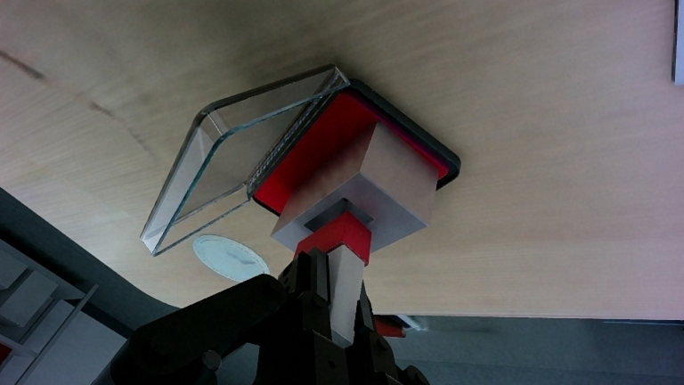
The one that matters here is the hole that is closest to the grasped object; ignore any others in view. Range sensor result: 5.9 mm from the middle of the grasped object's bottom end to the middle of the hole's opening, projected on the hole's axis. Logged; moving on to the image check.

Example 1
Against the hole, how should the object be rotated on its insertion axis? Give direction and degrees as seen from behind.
Anticlockwise 7°
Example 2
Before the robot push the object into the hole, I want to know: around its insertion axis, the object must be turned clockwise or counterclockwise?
Counterclockwise
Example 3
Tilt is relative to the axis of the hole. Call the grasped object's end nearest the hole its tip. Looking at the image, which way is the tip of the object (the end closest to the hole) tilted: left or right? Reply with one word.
left
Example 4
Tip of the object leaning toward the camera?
No
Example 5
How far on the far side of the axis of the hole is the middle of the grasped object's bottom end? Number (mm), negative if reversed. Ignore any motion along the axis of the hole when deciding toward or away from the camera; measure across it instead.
6
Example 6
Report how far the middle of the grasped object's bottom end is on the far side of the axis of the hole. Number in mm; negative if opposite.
6
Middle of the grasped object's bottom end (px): (334, 238)
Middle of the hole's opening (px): (336, 222)
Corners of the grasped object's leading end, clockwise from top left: (297, 243), (348, 210), (372, 232), (321, 263)
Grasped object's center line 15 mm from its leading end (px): (329, 259)
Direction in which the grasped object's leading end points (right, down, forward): [0.13, -0.58, 0.80]
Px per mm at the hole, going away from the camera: 1.1
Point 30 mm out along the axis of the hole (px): (318, 271)
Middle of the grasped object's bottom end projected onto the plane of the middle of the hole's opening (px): (337, 229)
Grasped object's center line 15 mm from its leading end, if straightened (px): (325, 262)
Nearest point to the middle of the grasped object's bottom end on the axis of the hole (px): (333, 231)
